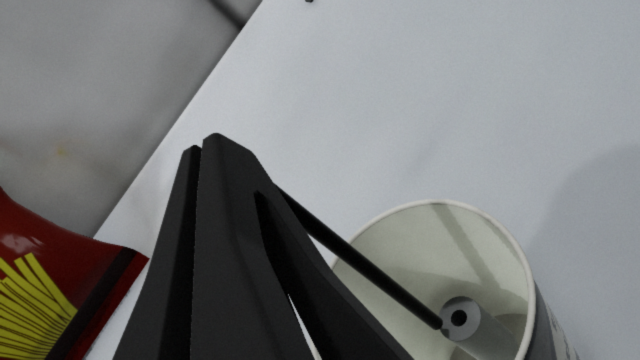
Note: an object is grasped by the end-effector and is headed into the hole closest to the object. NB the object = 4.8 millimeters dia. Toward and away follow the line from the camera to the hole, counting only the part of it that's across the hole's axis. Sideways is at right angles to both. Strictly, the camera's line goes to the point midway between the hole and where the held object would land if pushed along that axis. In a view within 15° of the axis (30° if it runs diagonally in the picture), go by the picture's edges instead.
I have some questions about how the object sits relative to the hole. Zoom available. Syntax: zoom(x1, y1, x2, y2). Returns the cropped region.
zoom(400, 250, 510, 360)
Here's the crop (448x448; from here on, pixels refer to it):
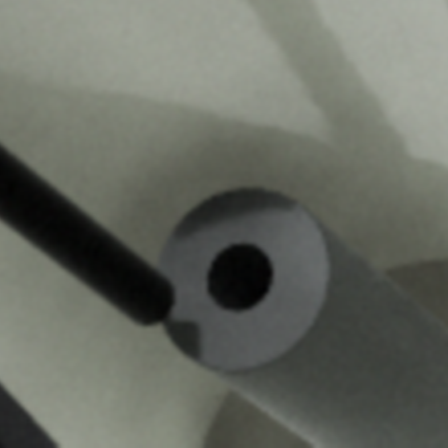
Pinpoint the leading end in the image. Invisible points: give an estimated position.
x=148, y=298
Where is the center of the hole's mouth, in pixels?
x=239, y=277
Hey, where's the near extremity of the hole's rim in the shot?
x=265, y=296
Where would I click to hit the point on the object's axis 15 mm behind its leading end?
x=73, y=240
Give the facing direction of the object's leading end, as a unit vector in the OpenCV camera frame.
[0.53, 0.48, 0.70]
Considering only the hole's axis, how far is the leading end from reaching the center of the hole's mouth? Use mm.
6 mm
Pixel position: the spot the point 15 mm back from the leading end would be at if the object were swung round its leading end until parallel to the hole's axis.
x=65, y=239
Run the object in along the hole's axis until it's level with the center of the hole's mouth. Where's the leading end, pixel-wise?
x=181, y=322
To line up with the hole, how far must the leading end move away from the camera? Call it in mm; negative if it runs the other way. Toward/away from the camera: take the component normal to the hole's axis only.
-2
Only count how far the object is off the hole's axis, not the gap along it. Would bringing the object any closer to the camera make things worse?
No
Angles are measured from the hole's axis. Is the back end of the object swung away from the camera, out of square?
No
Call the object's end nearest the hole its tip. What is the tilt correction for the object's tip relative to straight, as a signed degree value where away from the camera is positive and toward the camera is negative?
-2°
